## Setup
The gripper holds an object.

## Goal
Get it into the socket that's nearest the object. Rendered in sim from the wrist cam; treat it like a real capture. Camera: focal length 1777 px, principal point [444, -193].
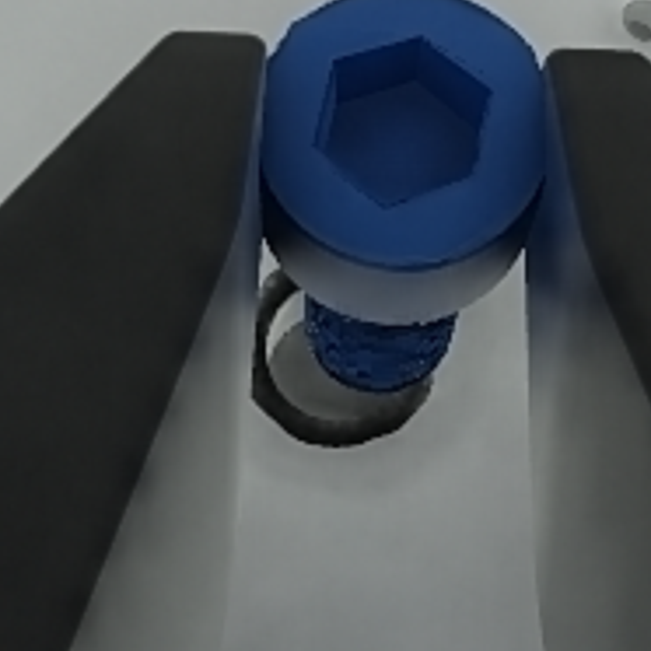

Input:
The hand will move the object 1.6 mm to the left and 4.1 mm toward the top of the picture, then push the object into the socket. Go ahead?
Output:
Yes. It's already straight, so go ahead.
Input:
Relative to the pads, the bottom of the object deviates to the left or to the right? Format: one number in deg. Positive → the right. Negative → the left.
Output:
0.0
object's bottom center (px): [379, 320]
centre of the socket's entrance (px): [337, 347]
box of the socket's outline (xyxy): [266, 276, 408, 420]
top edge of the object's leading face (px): [380, 246]
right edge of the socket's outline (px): [408, 348]
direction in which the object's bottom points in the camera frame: [-0.07, 0.54, 0.84]
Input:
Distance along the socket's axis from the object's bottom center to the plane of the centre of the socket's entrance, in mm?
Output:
Hard to tell from nearly end-on: probably 16 to 29 mm. A side view would help.
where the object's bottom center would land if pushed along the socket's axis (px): [359, 412]
